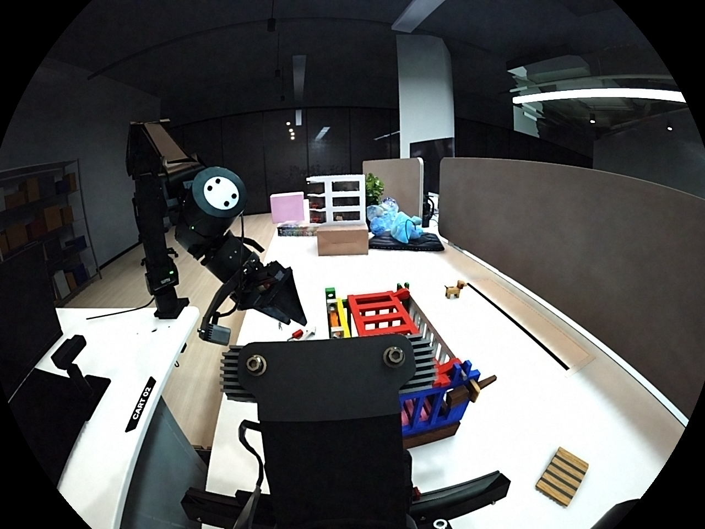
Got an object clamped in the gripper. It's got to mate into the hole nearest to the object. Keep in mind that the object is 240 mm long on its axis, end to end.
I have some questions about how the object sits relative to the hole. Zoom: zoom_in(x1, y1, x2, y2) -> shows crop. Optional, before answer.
zoom_in(290, 270, 390, 370)
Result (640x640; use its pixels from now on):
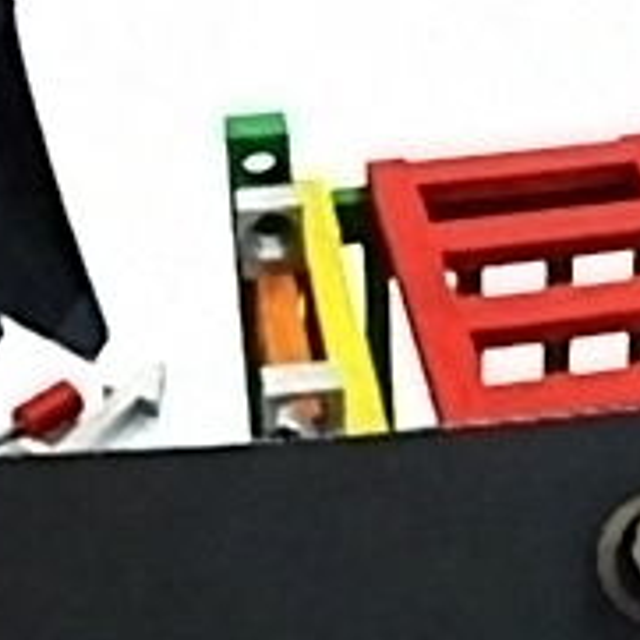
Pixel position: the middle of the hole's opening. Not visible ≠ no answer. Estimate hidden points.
[306, 421]
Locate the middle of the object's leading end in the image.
[285, 415]
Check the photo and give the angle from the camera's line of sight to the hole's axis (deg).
37.7°
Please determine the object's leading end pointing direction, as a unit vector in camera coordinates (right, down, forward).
[-0.08, -0.45, 0.89]
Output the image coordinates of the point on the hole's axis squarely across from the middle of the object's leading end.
[309, 434]
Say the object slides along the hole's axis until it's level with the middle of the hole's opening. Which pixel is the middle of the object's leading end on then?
[283, 402]
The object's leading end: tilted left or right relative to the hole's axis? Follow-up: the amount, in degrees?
Hard to tell from this view: somewhere between 4.0° left and 27.0° right. I'd look again from closer, or from another side.
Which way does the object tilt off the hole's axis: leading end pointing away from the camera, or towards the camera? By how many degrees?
Can't tell exactly from this view: probably between 9.0° towards and 22.0° away. A closer look or another angle would help.
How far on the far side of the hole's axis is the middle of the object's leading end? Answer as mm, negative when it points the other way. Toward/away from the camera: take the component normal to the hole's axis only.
-5
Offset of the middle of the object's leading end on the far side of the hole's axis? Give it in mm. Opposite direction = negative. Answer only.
-5
